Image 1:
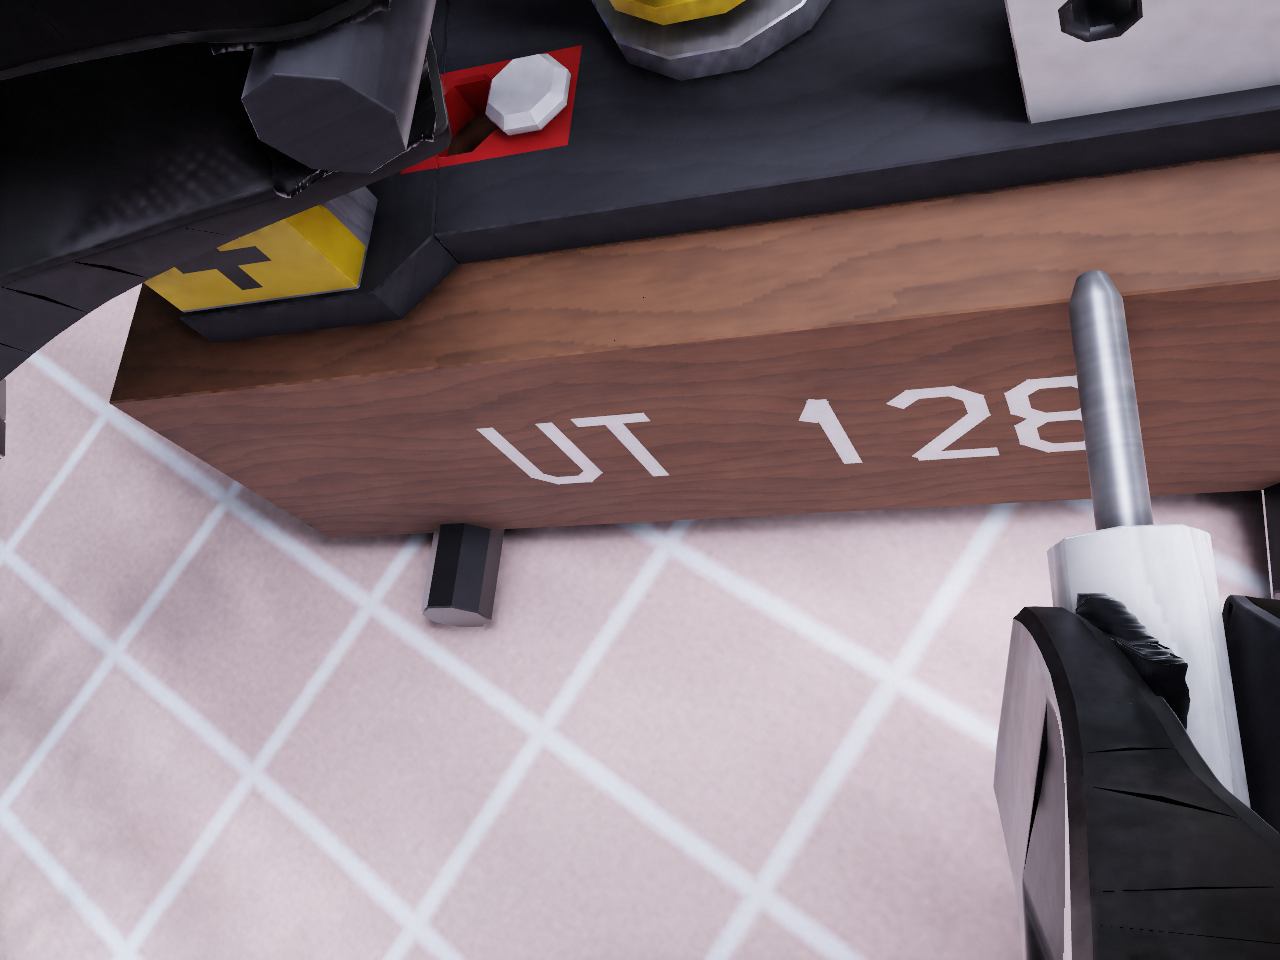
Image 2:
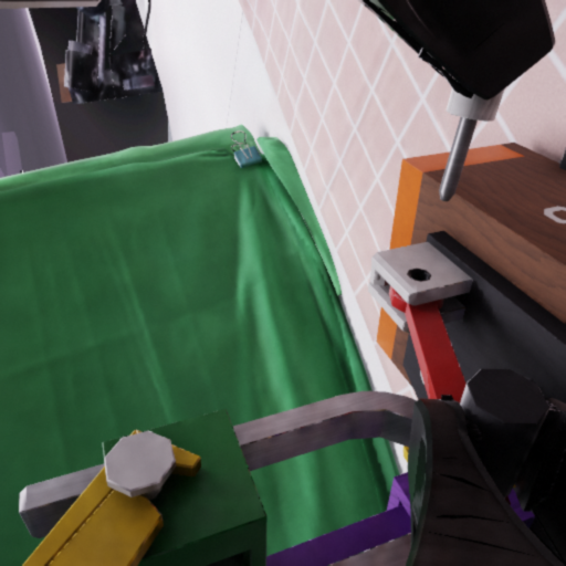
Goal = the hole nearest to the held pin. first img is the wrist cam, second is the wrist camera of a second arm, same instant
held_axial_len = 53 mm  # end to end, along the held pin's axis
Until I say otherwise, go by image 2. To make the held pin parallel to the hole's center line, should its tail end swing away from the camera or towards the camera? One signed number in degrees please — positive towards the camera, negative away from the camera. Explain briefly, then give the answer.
Leading end at (444, 200)
30 mm back along its center line: (473, 102)
If it were straight, that would be at (463, 104)
The difference has a component of 4.6 px away from the camera
At about 0.94 px/mm, that's 4.6 / 0.94 = 4.9 mm
Its tail end leans asin(4.9 / 30) = 9° that way, so its leading end points towards the camera
Answer: 9
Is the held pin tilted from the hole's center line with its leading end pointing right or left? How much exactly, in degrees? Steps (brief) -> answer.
Leading end at (444, 200)
30 mm back along its center line: (473, 102)
If it were straight, that would be at (463, 104)
The difference has a component of 9.7 px right
At about 3.64 px/mm, that's 9.7 / 3.64 = 2.7 mm
Its tail end leans asin(2.7 / 30) = 5° that way, so its leading end points left
Answer: left, 5 deg
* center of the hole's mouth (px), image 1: (1100, 12)
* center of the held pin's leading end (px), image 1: (1091, 274)
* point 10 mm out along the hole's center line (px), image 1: (1103, 91)
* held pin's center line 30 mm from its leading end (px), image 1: (1131, 581)
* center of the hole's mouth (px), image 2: (419, 275)
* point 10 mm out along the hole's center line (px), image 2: (423, 250)
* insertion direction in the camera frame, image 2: [0.00, 0.82, 0.57]
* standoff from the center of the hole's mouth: 29.2 mm
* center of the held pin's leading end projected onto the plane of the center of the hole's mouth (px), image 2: (428, 276)
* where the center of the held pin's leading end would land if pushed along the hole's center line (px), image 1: (1082, 34)
